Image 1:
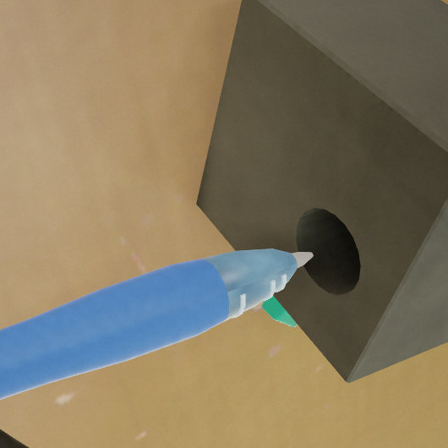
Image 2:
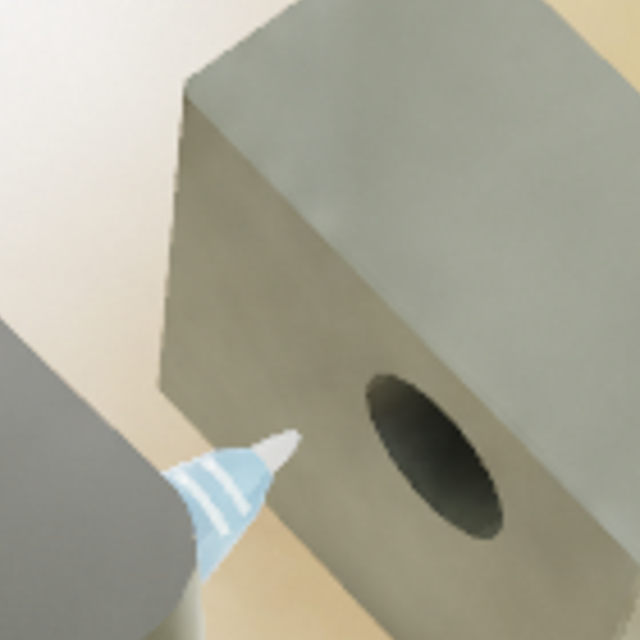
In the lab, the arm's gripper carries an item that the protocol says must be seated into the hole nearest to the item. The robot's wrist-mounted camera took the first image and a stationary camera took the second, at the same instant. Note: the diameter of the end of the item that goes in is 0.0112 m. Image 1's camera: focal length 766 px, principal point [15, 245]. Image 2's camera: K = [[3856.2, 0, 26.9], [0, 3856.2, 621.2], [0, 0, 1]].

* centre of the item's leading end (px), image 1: [311, 254]
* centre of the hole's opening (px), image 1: [326, 251]
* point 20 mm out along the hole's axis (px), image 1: [228, 286]
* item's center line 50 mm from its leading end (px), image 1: [25, 355]
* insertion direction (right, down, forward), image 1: [0.92, -0.29, 0.26]
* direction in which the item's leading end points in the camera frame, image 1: [0.92, -0.29, 0.25]
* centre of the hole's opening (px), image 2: [433, 457]
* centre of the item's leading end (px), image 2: [296, 434]
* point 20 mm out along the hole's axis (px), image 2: [240, 605]
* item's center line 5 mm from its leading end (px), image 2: [248, 472]
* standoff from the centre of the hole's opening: 8.5 mm
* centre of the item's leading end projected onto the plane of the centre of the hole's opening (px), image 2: [379, 372]
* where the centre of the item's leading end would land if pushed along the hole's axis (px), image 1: [354, 239]
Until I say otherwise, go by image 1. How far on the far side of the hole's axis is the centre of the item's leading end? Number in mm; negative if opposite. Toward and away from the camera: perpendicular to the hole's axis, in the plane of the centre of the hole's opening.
-8.0
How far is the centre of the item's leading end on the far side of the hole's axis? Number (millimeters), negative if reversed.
-8.0
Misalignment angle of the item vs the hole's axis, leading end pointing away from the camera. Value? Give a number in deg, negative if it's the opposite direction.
-1
